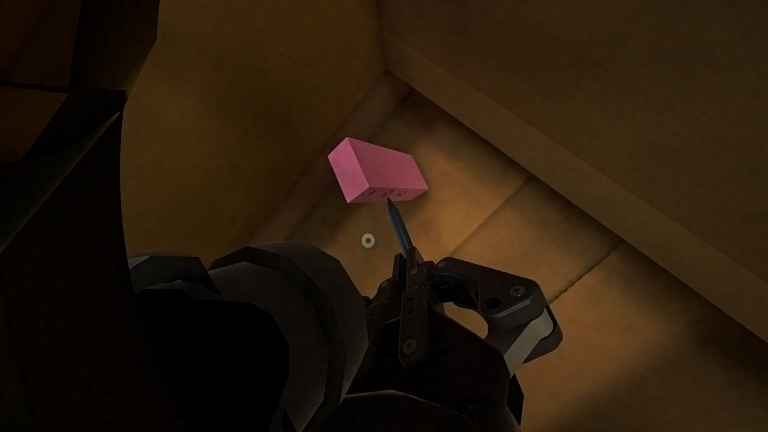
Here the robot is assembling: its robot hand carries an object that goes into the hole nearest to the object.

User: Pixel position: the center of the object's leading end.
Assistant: (388,197)
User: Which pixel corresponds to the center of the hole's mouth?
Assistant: (387,193)
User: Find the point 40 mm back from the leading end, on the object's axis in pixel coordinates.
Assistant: (403,235)
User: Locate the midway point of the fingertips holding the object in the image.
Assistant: (411,259)
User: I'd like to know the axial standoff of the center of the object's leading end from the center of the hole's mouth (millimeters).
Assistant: 2.9 mm
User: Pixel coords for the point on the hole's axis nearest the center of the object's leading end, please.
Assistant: (389,196)
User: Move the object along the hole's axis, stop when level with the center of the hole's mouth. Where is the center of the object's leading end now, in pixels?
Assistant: (386,195)
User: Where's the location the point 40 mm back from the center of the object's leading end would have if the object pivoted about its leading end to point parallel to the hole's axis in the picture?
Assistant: (406,236)
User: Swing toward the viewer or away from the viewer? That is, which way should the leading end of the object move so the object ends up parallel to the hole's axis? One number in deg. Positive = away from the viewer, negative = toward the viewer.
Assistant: -13
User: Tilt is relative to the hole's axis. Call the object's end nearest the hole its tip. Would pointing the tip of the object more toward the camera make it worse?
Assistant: No
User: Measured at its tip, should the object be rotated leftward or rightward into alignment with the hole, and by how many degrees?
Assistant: Leftward, 3°
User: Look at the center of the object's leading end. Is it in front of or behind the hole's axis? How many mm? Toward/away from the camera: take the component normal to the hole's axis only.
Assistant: Unclear from this view: probably between 3.0 mm in front and 11.0 mm behind. I'd look again from closer, or from another side.
